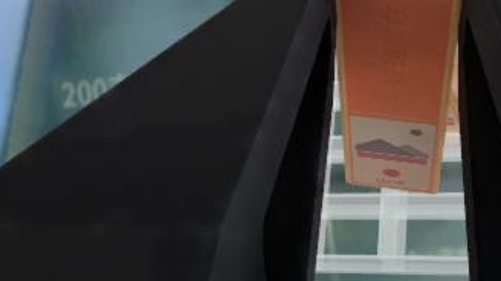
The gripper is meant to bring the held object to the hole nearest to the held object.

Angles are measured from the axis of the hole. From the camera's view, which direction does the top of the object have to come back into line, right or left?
Left
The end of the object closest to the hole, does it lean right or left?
It leans left.
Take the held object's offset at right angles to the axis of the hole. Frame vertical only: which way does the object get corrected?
Toward the bottom
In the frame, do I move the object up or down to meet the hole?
down
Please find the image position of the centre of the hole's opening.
(424, 225)
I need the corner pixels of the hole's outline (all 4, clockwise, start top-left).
(384, 196), (468, 195), (467, 256), (381, 255)
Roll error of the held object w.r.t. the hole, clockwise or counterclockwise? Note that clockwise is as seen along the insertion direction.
Clockwise
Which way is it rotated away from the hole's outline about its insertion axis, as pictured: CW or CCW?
CW
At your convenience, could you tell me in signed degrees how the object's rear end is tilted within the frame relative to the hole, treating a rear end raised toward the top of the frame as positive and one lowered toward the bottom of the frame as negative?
+4°
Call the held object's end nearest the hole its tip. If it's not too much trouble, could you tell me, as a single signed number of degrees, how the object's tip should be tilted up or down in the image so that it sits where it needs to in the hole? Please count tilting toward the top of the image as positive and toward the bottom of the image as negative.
+4°
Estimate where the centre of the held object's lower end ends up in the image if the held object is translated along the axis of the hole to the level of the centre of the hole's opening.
(423, 207)
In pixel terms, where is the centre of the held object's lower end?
(394, 163)
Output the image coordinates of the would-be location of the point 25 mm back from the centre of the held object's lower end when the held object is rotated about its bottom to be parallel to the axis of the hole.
(362, 114)
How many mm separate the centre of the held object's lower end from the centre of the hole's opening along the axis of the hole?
28.7 mm
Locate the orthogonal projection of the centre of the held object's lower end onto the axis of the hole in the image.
(395, 183)
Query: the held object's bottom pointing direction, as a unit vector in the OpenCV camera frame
[0.08, 0.50, 0.86]
